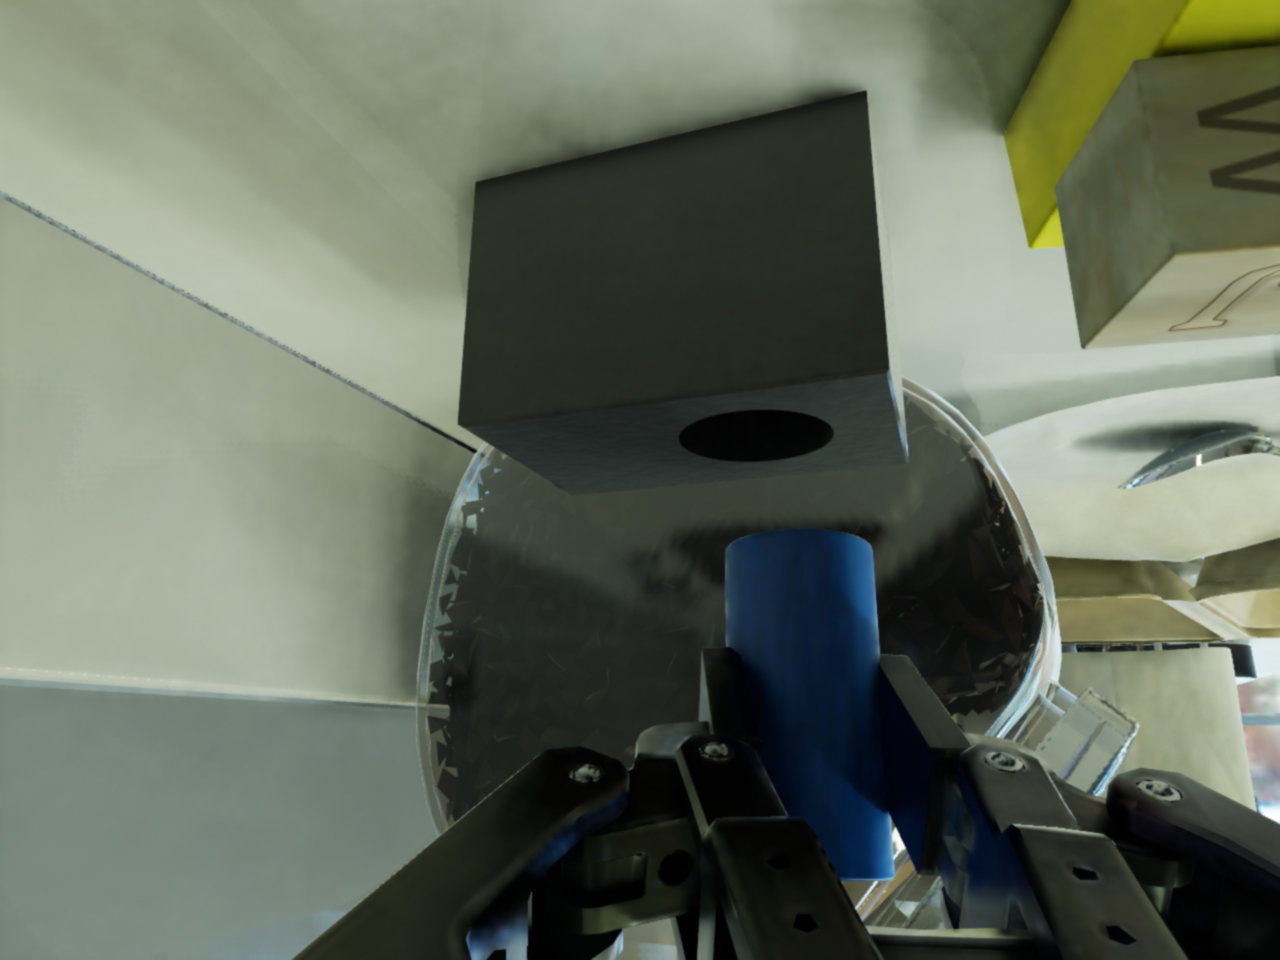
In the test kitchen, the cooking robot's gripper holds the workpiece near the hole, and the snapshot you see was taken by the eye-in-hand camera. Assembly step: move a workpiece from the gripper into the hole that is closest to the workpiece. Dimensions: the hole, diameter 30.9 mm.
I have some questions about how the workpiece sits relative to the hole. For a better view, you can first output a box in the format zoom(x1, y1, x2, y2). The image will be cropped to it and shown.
zoom(400, 250, 1110, 960)
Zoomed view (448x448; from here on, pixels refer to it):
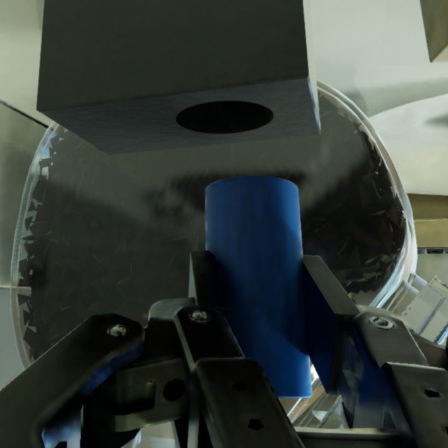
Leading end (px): x=251, y=189
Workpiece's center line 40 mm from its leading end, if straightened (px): x=257, y=320
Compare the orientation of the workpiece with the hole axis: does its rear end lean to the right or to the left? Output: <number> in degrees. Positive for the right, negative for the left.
-1
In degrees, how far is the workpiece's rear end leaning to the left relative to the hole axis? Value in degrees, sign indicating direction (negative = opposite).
1
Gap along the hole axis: 21.6 mm
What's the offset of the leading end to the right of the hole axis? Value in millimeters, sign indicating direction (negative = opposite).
7.5
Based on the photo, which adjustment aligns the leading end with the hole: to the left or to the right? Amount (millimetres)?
Left, 7.5 mm
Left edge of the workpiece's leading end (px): x=205, y=189
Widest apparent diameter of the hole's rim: 97 px
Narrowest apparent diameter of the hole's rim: 33 px
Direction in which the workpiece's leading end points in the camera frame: [0.03, -0.93, 0.36]
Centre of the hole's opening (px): x=224, y=118
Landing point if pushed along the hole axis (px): x=248, y=125
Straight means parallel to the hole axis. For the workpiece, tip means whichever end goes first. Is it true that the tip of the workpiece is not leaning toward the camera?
Yes
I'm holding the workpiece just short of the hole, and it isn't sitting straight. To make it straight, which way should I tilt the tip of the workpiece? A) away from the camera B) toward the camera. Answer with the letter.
B
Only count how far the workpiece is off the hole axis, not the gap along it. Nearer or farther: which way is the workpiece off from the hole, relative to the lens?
Farther
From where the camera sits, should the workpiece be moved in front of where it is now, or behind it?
in front
